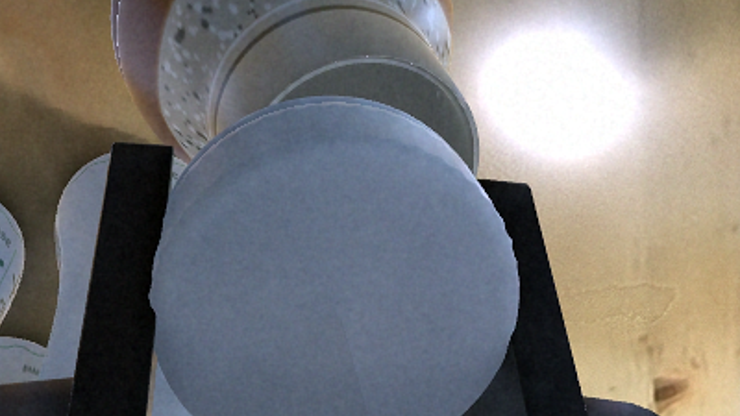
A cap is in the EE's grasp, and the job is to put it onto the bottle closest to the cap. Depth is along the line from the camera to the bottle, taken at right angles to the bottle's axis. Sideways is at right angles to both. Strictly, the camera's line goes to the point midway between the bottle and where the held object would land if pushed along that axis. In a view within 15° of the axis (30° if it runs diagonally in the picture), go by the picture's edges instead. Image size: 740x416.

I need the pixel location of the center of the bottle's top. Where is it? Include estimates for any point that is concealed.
(361, 171)
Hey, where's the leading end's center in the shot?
(325, 254)
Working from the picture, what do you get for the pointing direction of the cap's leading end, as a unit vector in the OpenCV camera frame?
[-0.15, -0.35, 0.93]
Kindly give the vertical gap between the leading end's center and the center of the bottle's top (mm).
9.6 mm
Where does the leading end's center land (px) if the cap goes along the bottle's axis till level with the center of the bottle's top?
(311, 215)
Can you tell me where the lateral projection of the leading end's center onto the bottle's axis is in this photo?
(380, 207)
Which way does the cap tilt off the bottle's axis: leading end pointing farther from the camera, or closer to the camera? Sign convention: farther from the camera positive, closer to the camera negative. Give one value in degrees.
9
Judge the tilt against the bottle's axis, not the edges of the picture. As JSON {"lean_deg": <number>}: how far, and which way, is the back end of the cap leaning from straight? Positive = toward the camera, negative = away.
{"lean_deg": 9}
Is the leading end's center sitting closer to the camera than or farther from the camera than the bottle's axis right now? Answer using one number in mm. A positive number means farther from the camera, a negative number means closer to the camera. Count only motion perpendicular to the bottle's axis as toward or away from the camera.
2.9
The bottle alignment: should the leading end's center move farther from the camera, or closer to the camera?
closer
